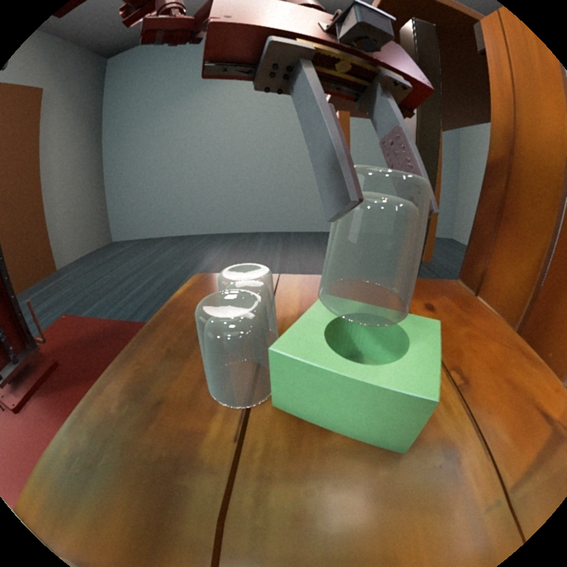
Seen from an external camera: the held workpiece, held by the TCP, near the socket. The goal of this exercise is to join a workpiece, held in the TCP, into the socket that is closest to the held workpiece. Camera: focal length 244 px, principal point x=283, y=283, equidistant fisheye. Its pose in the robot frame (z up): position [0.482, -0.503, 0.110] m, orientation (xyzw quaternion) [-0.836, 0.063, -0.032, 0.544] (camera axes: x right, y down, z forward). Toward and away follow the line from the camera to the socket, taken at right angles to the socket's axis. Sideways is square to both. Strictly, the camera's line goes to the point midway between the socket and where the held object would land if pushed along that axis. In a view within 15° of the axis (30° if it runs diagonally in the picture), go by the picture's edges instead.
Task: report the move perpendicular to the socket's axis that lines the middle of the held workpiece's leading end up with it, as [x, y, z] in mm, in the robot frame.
[5.6, -1.1, 0.0]
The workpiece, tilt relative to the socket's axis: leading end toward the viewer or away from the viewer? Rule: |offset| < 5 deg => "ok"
ok
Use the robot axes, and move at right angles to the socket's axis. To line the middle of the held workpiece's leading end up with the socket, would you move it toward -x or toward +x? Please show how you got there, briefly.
Move to the right ≈ 5.5 mm, along [0.87, -0.50, 0.00]
Move away from the viewer ≈ 1.8 mm, along [0.50, 0.87, 0.00]
x: 5.5 × 0.87 + 1.8 × 0.5 = 5.7 mm
=> +x
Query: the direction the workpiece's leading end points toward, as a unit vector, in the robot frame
[-0.07, 0.06, -1.00]
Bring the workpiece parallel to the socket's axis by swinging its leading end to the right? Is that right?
yes
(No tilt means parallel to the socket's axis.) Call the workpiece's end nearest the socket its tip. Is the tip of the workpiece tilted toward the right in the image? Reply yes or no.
no
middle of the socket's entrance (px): x=367, y=335
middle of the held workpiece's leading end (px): x=363, y=299
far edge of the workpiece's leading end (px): x=367, y=281
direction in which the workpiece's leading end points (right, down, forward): [-0.06, 0.89, 0.45]
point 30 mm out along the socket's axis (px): x=375, y=288
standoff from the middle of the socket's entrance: 23.2 mm
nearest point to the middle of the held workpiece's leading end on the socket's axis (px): x=374, y=299
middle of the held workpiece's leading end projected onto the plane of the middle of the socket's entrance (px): x=358, y=335
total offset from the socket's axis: 5.8 mm
